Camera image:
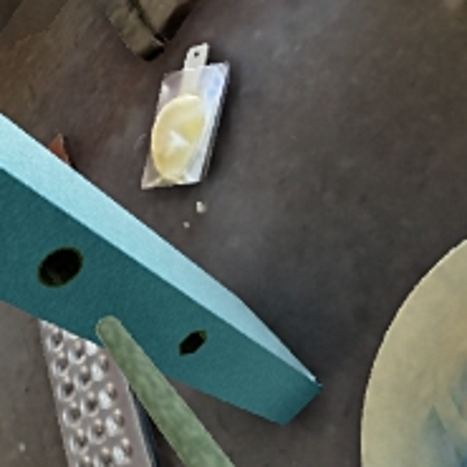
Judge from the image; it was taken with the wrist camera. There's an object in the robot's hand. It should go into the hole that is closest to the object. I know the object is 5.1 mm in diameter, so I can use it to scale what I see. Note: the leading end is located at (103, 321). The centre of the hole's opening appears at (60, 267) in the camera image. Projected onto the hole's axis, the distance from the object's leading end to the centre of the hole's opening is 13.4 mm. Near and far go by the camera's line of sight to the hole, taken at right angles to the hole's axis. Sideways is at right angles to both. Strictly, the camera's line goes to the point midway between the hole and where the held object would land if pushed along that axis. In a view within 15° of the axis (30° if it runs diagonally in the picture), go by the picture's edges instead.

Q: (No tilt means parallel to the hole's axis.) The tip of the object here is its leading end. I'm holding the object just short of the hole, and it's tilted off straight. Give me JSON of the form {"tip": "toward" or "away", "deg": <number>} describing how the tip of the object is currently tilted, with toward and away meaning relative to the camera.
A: {"tip": "toward", "deg": 3}
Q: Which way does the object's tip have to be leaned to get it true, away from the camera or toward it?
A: Away
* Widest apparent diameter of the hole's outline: 44 px
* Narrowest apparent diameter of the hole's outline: 30 px
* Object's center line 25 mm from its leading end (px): (190, 440)
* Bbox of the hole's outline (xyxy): [40, 249, 80, 284]
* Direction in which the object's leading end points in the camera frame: [-0.51, -0.59, 0.63]
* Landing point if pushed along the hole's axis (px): (68, 271)
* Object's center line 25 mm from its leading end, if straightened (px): (187, 438)
